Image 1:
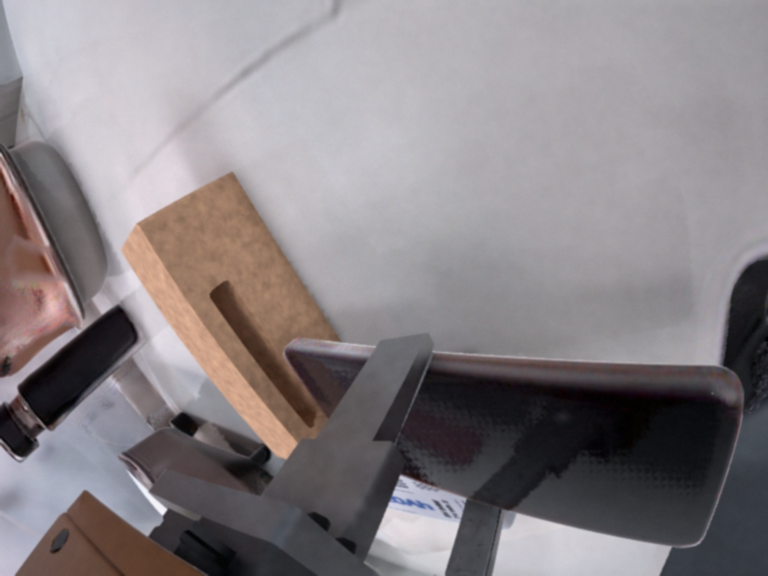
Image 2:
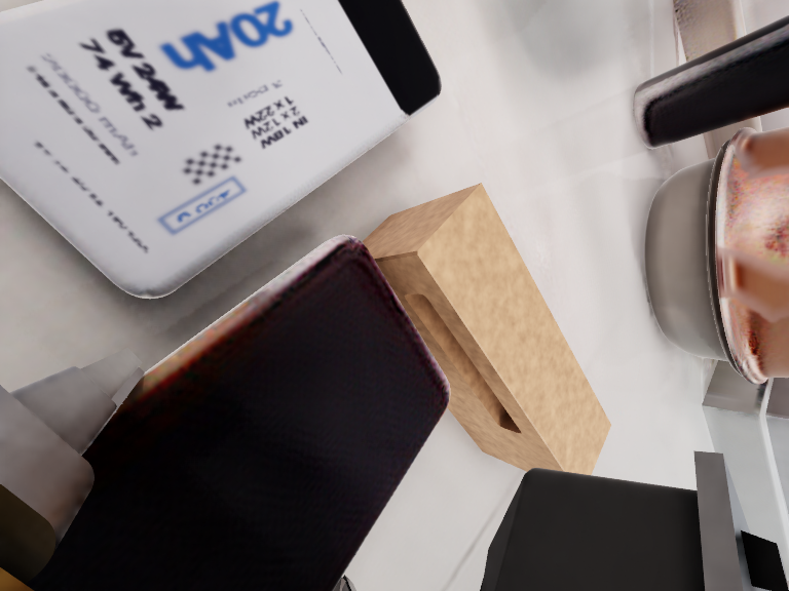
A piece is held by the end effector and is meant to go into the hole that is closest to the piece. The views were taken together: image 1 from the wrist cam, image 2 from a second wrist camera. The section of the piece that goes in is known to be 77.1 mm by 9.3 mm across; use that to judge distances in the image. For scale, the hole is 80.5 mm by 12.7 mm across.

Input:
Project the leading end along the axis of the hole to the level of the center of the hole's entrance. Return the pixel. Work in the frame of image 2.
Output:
x=411, y=306
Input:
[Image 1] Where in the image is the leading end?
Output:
x=324, y=403
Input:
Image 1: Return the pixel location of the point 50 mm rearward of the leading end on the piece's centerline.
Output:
x=399, y=425
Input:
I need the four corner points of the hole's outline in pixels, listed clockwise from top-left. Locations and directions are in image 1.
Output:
x=207, y=293, x=227, y=278, x=325, y=411, x=310, y=430
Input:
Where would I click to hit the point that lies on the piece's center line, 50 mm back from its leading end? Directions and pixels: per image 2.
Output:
x=306, y=424
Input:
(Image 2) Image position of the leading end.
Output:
x=403, y=316
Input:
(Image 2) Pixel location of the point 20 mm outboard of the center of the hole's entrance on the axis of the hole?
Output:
x=439, y=410
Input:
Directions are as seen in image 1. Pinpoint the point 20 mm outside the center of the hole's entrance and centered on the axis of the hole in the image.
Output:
x=293, y=355
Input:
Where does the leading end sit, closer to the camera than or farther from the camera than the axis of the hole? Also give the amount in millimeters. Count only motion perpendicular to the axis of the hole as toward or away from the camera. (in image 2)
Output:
closer, 14.7 mm
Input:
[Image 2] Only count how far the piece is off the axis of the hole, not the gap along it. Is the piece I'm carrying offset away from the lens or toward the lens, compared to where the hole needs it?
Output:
It's offset toward the lens.
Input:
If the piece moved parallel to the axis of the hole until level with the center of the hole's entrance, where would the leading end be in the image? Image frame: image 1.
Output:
x=318, y=403
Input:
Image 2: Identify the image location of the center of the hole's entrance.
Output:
x=467, y=369
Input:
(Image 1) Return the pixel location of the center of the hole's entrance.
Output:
x=269, y=358
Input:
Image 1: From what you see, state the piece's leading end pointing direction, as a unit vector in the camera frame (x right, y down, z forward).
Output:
[-0.69, 0.04, 0.72]
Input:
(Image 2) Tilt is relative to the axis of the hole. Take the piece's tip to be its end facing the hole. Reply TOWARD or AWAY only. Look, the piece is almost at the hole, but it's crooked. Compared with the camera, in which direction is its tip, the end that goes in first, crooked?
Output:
AWAY
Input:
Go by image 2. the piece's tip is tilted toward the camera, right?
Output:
no
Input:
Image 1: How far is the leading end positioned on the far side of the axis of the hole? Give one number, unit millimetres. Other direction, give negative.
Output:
26.8
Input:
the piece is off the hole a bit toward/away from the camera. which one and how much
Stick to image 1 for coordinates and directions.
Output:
away, 26.8 mm
